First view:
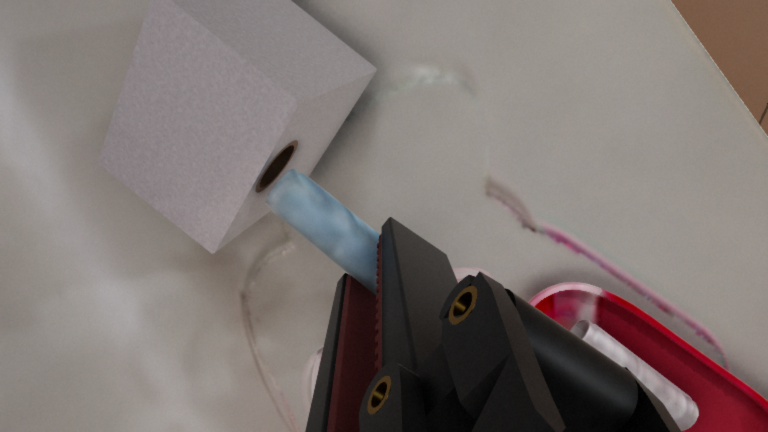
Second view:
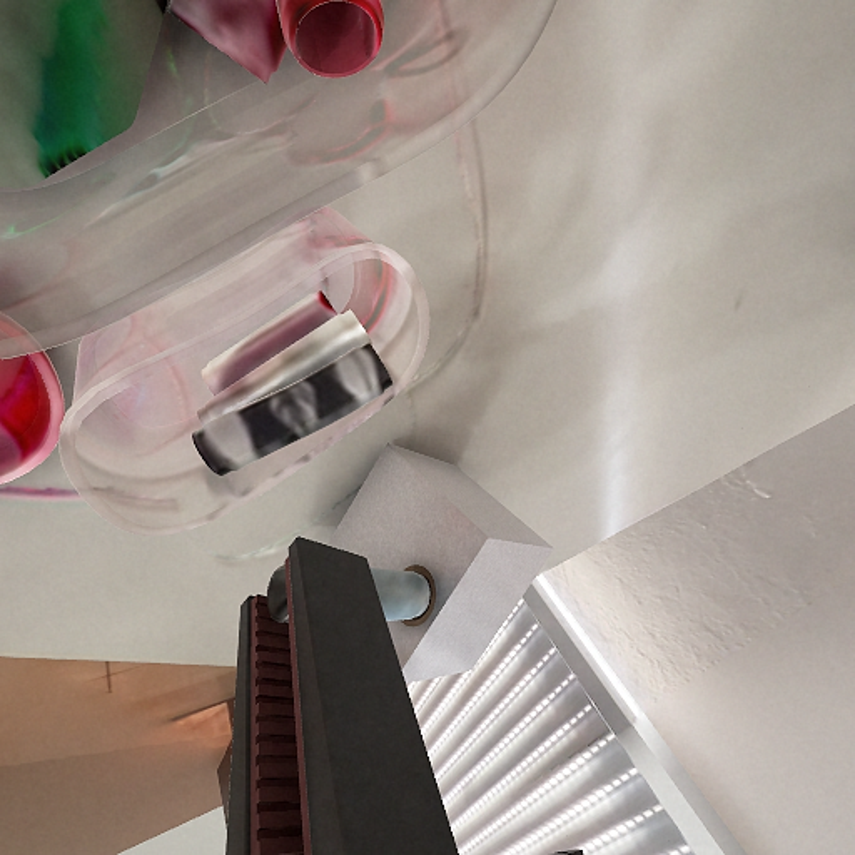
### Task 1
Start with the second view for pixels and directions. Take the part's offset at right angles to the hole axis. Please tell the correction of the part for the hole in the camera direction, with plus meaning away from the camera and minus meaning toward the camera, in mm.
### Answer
+4.3 mm
